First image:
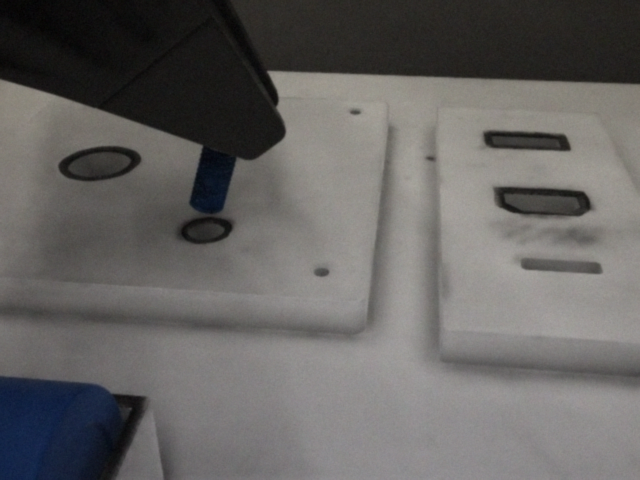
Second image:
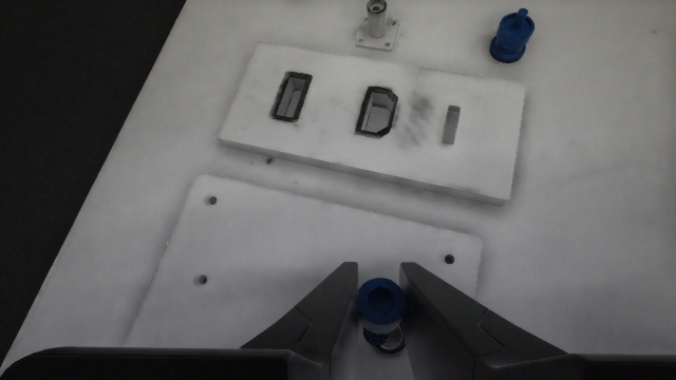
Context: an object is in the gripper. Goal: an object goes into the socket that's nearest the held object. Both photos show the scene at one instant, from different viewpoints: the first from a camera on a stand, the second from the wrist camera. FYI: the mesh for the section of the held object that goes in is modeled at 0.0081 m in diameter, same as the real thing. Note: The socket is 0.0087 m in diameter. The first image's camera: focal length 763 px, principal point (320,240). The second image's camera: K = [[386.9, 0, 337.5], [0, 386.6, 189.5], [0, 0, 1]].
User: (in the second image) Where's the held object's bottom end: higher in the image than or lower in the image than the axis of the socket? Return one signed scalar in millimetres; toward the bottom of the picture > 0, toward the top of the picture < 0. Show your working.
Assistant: Leading end at (376,332), socket at (389,334)
Gap along the axis ≈ 4.4 mm
Pushed straight in, it lands at (376,332)
Its miss has a component of 1.8 px toward the top of the picture
Scale that way ≈ 3.28 px/mm
Offset = 1.8 / 3.28 = 0.5 mm
Answer: -0.5

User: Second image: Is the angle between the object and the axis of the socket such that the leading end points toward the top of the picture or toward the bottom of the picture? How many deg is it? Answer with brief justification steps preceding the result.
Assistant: Leading end at (376,332)
20 mm back along its center line: (379,310)
If it were straight, that would be at (374,333)
The difference has a component of 22.3 px toward the top of the picture
At about 3.9 px/mm, that's 22.3 / 3.9 = 5.7 mm
Its tail end leans asin(5.7 / 20) = 17° that way, so its leading end points toward the bottom of the picture
Answer: Down, 17 degrees

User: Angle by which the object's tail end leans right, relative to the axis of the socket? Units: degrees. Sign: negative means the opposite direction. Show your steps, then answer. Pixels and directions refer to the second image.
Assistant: Leading end at (376,332)
20 mm back along its center line: (379,310)
If it were straight, that would be at (374,333)
The difference has a component of 5.1 px right
At about 3.71 px/mm, that's 5.1 / 3.71 = 1.4 mm
Its tail end leans asin(1.4 / 20) = 4° that way, so its leading end points left
Answer: 4
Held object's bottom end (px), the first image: (206,204)
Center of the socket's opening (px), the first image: (206,229)
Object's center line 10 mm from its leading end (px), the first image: (215,168)
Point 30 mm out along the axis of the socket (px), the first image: (194,109)
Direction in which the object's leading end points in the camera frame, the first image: [-0.29, 0.80, 0.52]
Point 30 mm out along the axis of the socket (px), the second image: (391,335)
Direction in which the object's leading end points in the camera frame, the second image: [0.03, 0.60, 0.80]
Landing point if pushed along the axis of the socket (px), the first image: (208,220)

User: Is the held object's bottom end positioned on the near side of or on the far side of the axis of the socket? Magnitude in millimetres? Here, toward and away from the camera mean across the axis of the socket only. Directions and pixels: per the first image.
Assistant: Far side, 4.1 mm

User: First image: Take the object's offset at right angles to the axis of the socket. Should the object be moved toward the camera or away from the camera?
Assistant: toward the camera

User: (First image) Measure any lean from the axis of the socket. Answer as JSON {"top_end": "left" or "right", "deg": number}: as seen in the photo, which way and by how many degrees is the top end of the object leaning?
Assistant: {"top_end": "right", "deg": 16}

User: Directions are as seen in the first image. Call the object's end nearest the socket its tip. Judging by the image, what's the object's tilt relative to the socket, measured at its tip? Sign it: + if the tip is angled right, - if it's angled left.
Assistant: -16°
